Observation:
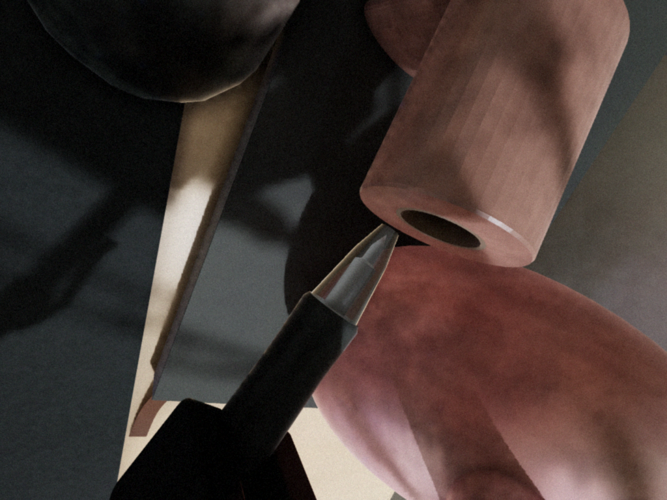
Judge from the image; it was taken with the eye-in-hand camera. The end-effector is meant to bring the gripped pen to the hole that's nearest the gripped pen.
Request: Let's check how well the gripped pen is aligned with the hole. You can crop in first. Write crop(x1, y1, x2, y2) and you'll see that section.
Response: crop(210, 20, 610, 420)
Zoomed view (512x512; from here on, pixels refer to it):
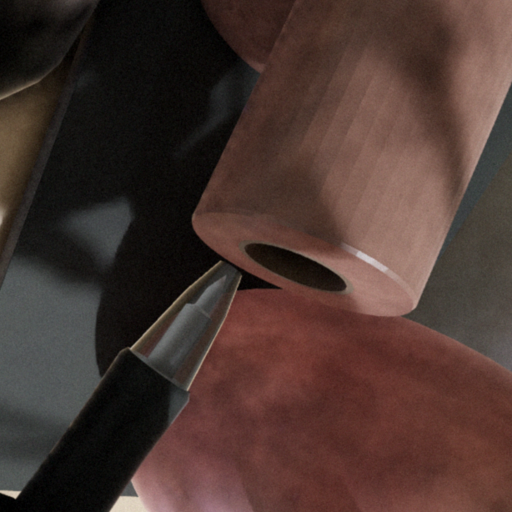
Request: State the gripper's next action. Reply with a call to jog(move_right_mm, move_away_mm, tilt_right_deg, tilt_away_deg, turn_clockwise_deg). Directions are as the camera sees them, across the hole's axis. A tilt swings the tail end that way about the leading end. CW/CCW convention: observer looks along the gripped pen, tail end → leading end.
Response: jog(7.9, 5.4, 10, 0, 0)
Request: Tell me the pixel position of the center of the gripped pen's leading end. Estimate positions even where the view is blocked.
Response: [230, 268]
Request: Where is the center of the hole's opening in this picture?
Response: [293, 268]
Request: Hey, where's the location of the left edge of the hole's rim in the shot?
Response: [244, 247]
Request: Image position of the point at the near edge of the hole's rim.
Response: [303, 255]
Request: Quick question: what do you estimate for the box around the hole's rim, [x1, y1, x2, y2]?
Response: [244, 243, 346, 291]
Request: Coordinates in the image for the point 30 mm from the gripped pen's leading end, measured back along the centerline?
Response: [101, 449]
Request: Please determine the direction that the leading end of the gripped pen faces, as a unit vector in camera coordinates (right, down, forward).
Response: [0.58, -0.81, 0.05]
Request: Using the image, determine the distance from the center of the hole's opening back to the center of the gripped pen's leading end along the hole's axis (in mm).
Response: 4.9 mm
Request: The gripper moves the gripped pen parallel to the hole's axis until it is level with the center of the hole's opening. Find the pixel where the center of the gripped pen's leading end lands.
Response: [245, 237]
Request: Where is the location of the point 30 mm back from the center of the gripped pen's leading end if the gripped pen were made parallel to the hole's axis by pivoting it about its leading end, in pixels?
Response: [135, 471]
